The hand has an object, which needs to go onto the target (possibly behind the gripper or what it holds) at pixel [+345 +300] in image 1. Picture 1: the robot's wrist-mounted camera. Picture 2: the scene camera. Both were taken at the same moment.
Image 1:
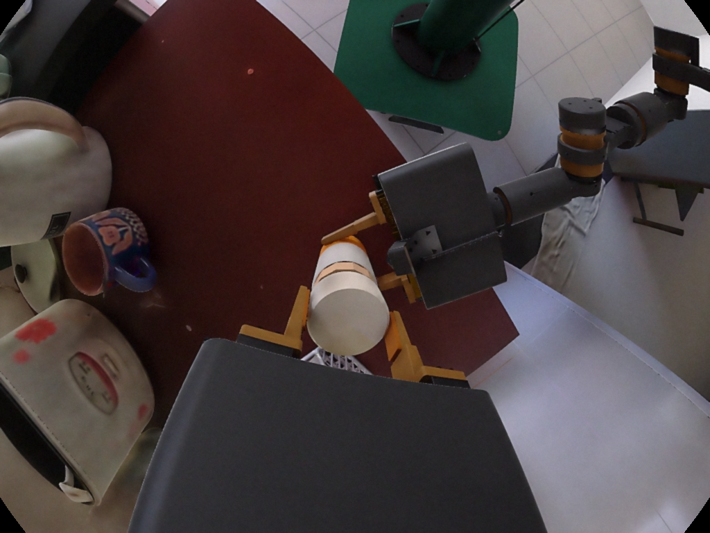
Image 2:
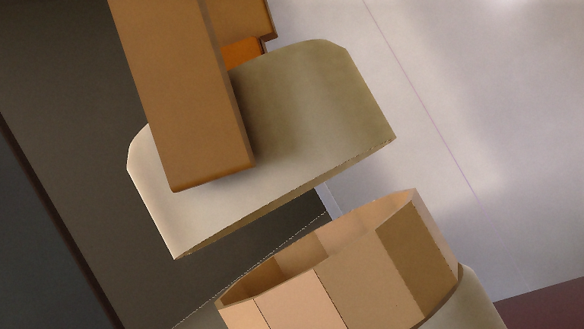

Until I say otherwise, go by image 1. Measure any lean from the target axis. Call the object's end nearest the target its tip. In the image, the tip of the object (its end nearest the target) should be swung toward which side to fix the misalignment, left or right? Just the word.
right

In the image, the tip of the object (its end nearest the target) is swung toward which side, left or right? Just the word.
left

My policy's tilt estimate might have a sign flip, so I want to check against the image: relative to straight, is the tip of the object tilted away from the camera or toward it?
The tip is tilted toward the camera.

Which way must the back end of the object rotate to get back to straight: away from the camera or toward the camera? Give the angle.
Toward the camera, 2°
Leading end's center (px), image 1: (345, 307)
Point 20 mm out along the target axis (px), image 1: (345, 312)
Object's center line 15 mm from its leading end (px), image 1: (347, 317)
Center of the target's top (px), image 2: (313, 245)
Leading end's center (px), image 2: (286, 199)
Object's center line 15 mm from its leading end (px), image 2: (252, 136)
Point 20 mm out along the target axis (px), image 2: (265, 161)
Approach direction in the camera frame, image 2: [0.50, 0.87, 0.00]
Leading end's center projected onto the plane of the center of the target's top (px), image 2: (313, 245)
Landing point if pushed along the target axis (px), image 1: (345, 300)

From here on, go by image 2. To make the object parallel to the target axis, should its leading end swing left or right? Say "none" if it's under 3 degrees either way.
none

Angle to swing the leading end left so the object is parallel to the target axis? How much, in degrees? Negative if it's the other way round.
-1
